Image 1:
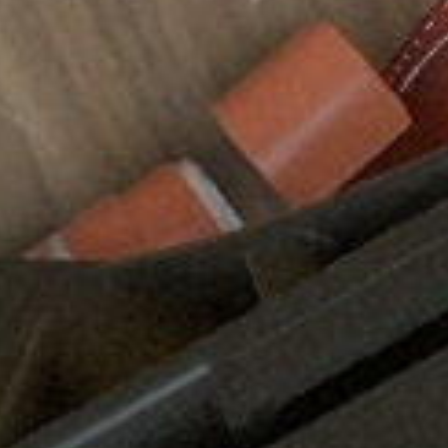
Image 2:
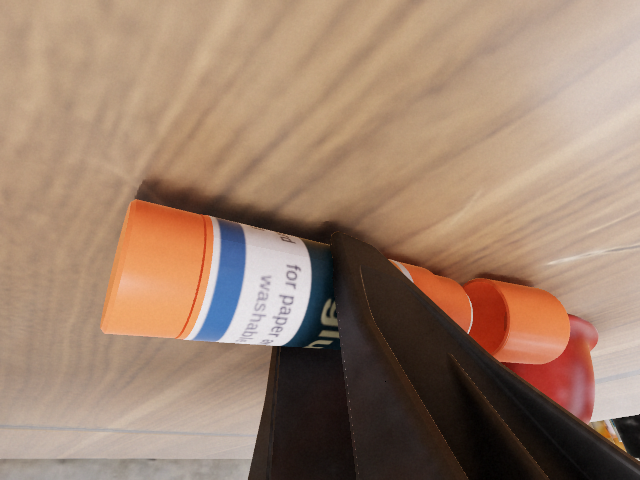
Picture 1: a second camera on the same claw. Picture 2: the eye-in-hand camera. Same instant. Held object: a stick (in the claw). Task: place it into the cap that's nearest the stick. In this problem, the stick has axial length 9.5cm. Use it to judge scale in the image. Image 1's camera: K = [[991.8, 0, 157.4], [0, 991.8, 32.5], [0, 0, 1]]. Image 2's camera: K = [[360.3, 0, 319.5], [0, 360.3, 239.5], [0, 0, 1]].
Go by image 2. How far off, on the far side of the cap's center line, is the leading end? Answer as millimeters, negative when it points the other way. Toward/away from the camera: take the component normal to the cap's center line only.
3

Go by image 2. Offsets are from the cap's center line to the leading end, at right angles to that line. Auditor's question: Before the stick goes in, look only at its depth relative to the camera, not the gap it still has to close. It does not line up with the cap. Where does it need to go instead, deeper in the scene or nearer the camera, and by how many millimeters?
Nearer the camera, 3 mm

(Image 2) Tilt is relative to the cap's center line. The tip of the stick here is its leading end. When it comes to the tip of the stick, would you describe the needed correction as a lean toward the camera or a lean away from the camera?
Toward

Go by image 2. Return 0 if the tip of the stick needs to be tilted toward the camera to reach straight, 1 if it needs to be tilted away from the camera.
0
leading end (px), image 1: (220, 200)
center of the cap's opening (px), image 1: (256, 161)
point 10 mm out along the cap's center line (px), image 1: (215, 197)
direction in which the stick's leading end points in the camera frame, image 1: [0.81, -0.57, 0.11]
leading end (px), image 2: (446, 314)
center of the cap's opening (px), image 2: (476, 317)
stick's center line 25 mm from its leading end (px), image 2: (388, 305)
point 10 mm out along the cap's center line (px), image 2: (452, 314)
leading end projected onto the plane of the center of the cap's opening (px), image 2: (470, 317)
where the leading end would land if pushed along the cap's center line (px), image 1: (261, 165)

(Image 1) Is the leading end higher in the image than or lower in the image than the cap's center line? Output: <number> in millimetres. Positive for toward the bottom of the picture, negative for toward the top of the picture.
1

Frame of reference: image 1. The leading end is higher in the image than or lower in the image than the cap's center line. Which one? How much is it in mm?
1 mm lower
